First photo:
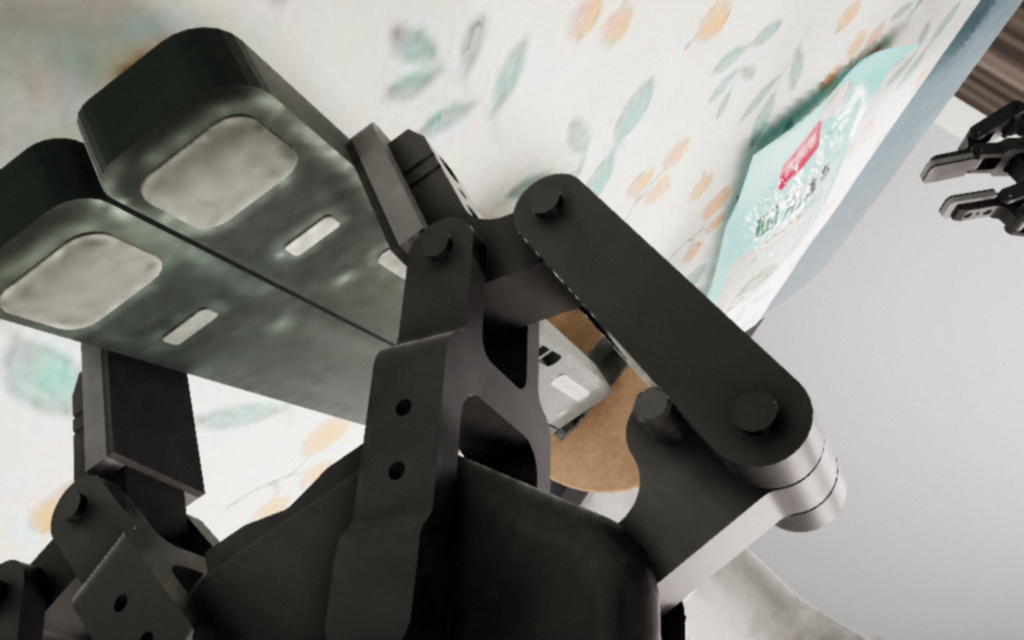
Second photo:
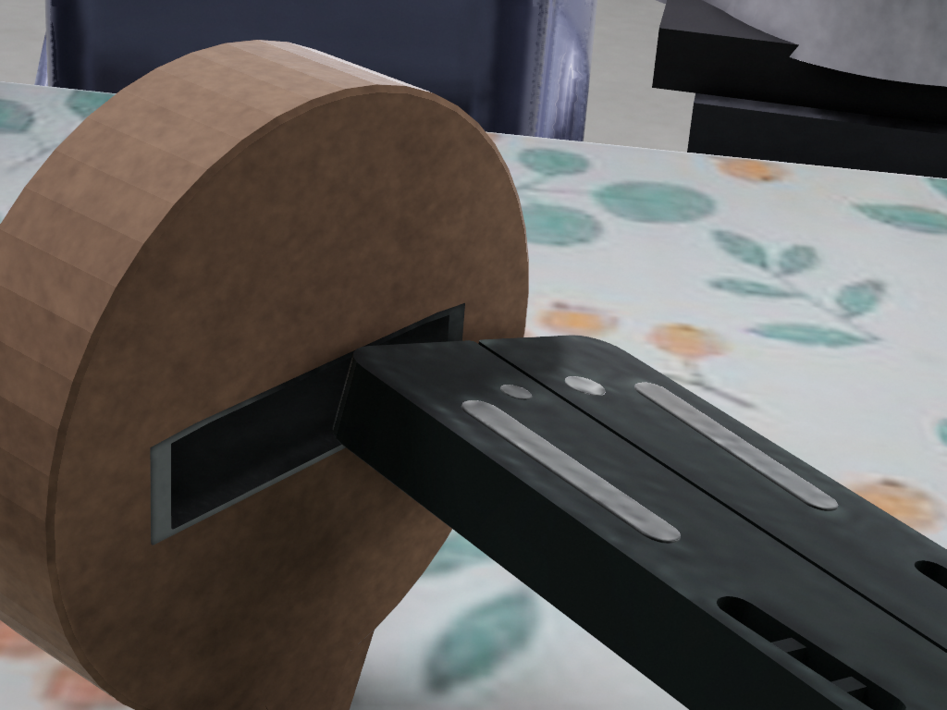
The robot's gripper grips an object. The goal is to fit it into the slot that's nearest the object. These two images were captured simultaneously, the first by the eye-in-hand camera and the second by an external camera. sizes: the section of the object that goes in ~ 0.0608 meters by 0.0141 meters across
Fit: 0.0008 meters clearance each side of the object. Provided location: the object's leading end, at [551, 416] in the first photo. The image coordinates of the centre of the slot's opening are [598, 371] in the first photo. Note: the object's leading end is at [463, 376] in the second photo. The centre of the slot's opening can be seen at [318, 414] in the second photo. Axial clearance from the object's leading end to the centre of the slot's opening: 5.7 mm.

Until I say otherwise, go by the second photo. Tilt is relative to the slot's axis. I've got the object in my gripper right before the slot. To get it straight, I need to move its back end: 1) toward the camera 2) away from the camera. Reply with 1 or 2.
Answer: 2
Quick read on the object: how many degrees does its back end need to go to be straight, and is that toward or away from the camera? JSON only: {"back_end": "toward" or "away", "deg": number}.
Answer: {"back_end": "away", "deg": 6}
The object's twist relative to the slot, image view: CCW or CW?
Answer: CW
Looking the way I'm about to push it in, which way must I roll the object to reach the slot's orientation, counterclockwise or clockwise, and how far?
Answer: Counterclockwise, 13°.
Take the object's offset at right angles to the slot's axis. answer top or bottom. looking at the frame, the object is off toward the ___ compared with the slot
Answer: top
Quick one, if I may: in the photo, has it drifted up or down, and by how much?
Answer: Up, 16.1 mm
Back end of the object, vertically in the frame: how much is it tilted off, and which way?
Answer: 7°, down
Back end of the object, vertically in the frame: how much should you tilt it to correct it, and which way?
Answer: 7°, up
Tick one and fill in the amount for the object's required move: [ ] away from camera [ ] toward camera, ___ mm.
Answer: Toward camera, 24.3 mm
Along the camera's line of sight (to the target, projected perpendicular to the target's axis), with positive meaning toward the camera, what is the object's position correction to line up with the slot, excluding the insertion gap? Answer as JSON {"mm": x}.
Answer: {"mm": 24.3}
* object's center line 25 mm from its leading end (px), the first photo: [534, 407]
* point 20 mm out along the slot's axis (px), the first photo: [584, 368]
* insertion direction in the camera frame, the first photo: [0.40, 0.11, 0.91]
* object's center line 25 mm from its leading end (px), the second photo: [563, 444]
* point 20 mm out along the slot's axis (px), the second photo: [412, 462]
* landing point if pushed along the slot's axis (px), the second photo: [437, 364]
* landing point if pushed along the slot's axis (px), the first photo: [555, 416]
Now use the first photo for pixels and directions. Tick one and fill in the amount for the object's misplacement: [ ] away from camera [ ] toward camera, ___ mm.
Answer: Away from camera, 18.9 mm
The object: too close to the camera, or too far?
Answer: Too far
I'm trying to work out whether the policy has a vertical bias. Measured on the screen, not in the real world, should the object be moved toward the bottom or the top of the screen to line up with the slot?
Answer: Top
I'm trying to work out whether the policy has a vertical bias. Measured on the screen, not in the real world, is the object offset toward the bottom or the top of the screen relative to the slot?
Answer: Bottom
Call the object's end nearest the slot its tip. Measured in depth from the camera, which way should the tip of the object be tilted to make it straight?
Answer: Toward the camera
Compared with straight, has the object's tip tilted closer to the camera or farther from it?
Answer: Farther from the camera.
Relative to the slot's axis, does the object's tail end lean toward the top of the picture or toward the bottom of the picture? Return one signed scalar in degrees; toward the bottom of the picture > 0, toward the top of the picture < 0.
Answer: -9
